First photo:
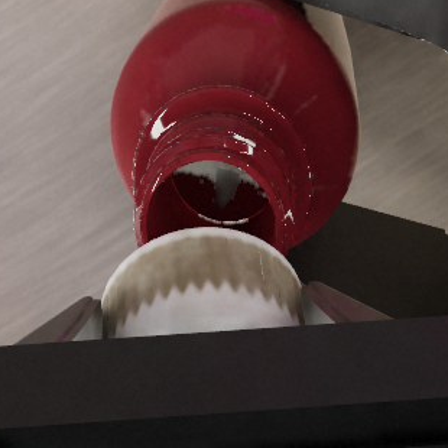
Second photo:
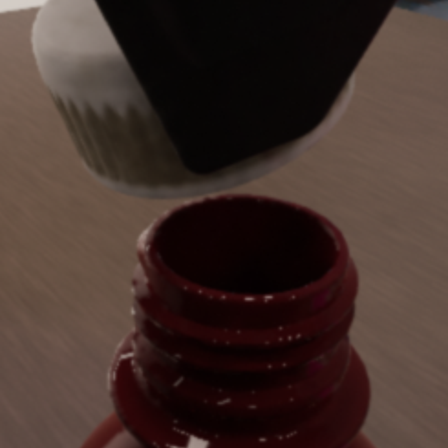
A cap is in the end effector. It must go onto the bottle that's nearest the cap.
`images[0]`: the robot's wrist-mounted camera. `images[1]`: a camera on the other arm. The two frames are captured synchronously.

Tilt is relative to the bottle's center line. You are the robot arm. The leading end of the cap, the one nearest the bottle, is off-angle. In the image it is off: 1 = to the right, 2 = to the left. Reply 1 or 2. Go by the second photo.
1
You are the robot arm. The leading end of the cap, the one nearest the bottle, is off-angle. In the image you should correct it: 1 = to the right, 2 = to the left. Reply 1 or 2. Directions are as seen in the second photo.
2
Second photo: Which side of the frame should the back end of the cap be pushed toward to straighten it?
Right
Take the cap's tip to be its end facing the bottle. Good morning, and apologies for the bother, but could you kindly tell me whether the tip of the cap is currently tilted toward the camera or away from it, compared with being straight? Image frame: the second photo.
Away
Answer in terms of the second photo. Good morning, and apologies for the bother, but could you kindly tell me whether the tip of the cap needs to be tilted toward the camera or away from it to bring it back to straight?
Toward
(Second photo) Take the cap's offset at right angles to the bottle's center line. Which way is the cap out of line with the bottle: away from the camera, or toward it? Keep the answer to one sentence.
It is out of line toward the camera.
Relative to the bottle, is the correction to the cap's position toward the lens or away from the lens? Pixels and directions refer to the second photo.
Away from the lens
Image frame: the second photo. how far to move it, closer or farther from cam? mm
farther, 1.0 mm
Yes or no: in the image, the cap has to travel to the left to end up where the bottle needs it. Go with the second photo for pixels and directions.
No
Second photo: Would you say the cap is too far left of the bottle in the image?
Yes
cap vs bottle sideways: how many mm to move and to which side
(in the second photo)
4.4 mm, right
